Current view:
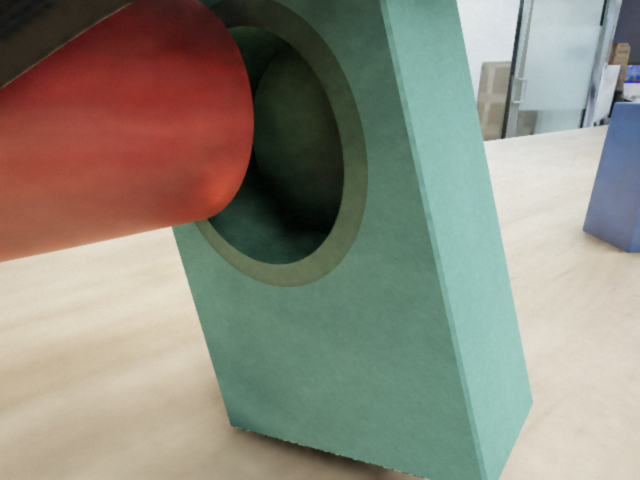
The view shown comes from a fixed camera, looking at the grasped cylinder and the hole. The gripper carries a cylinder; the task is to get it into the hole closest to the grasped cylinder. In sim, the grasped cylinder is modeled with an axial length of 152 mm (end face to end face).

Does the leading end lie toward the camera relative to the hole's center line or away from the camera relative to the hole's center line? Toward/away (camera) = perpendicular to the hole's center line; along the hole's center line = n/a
Away
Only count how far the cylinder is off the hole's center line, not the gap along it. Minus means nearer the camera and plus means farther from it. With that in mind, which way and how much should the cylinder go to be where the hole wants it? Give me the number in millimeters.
-8 mm
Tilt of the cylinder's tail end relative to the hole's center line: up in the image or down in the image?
Up
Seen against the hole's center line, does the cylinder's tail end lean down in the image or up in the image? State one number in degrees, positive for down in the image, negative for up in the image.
-5
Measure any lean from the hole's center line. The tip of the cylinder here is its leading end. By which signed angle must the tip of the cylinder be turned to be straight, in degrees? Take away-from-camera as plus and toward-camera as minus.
-3°
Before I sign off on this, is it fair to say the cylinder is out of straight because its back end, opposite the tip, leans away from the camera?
No
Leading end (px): (179, 114)
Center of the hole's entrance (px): (250, 153)
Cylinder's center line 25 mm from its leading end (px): (27, 107)
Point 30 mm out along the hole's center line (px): (94, 178)
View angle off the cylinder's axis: 52°
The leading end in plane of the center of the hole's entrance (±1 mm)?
No
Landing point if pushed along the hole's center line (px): (216, 112)
